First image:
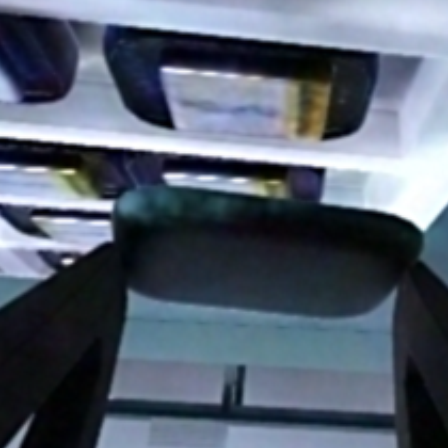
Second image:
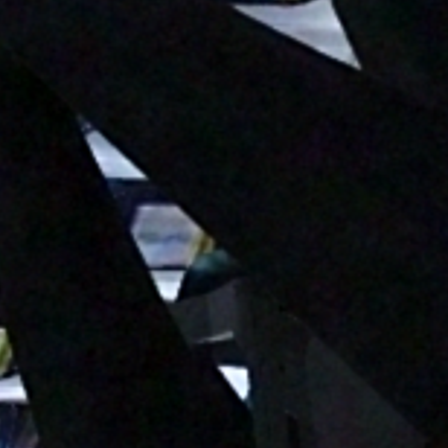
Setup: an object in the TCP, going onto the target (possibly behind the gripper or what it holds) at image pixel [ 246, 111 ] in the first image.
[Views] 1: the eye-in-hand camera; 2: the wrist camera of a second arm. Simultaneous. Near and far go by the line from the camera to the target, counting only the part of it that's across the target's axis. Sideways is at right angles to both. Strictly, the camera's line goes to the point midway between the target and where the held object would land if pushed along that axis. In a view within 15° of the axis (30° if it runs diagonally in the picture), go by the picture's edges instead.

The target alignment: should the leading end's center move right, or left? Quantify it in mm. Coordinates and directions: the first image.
5.1 mm left

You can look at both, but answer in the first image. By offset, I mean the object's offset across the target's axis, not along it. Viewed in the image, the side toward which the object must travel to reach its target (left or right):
Left

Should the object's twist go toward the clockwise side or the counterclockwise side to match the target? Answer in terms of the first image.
counterclockwise

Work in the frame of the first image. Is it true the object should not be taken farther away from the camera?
No

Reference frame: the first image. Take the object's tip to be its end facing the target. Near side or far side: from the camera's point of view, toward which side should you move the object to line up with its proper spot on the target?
Far side

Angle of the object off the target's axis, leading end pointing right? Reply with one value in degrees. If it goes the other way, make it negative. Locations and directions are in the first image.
0

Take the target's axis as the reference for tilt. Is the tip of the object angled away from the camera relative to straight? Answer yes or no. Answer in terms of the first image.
yes
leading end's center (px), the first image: (263, 254)
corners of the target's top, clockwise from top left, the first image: (154, 70), (332, 84), (321, 145), (173, 133)
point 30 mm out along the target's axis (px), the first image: (228, 277)
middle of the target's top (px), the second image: (173, 239)
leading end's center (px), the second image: (247, 308)
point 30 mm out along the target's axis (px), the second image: (228, 333)
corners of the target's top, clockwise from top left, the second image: (138, 209), (229, 208), (206, 268), (117, 269)
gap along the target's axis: 27.4 mm
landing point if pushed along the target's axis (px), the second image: (195, 223)
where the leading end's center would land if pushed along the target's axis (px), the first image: (276, 97)
